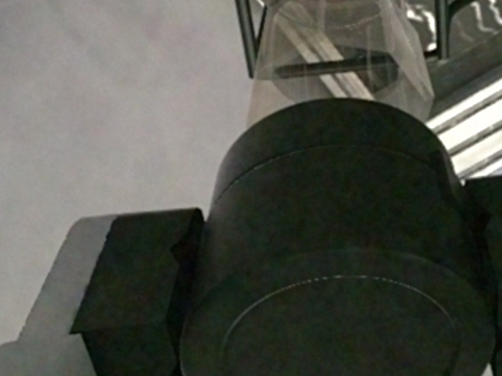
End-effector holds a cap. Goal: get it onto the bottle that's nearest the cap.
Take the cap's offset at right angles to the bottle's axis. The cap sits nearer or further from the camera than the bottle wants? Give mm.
Further, 4.5 mm.
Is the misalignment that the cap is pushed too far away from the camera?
Yes
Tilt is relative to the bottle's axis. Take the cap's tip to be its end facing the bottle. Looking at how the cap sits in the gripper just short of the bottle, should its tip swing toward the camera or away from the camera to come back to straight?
Its tip should swing 2° away from the camera.
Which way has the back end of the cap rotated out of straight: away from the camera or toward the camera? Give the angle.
Away from the camera, 2°
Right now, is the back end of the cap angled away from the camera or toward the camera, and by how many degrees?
Away from the camera, 2 degrees
